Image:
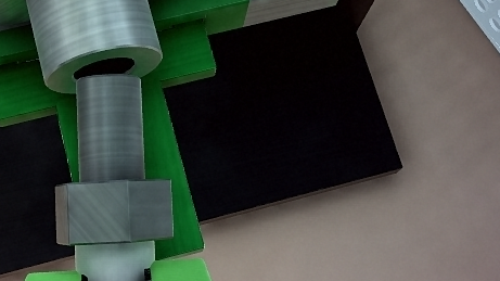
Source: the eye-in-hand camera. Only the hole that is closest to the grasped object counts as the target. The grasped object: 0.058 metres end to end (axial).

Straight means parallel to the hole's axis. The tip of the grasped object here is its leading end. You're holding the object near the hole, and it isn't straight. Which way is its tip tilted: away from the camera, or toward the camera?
toward

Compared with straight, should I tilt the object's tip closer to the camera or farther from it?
Farther from the camera.

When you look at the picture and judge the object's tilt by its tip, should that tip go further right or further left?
The tip should go further left.

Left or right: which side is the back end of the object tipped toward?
Left

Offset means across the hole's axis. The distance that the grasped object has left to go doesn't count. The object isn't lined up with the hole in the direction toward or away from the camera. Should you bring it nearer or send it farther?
Farther

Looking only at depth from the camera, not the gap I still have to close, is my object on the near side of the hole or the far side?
It's on the near side.

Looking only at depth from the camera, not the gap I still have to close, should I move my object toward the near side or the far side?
Toward the far side.
